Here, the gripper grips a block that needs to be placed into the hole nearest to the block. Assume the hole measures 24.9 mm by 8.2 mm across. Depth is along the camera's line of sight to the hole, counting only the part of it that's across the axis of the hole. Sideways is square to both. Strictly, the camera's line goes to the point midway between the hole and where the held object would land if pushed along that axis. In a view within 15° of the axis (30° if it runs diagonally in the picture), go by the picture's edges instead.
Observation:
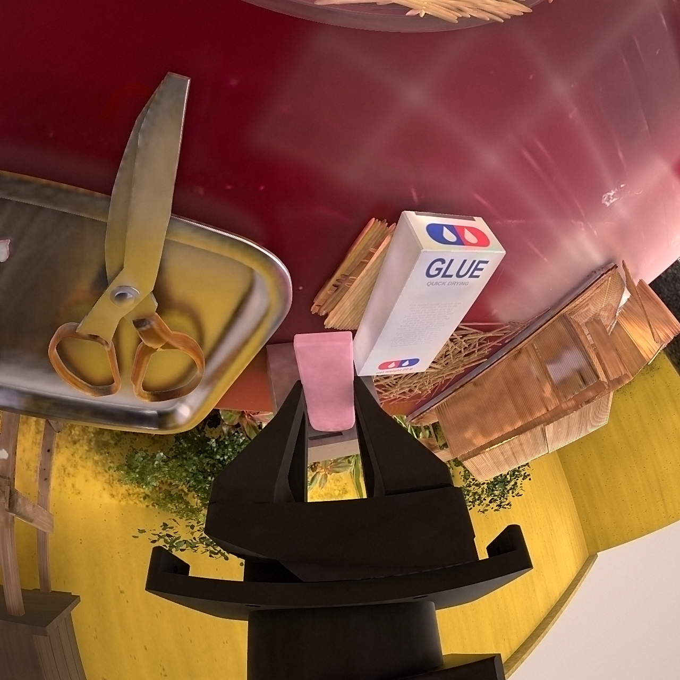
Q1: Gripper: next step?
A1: Swing the block's back end 17° right and 7° closer to the camera, pivoting on its leading end. Roll it 13° counterclockwise, as seen from its back end. Shift the block 1 mm left and 1 mm closer to the camera. Then slide it straight in.
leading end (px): (333, 427)
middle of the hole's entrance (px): (329, 430)
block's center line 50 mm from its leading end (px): (325, 365)
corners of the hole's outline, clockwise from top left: (305, 426), (348, 419), (352, 433), (308, 440)
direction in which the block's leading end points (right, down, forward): [0.05, 0.73, 0.68]
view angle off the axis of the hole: 20°
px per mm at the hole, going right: 1.8
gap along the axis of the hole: 4 mm
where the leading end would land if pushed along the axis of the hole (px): (332, 429)
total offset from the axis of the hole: 2 mm
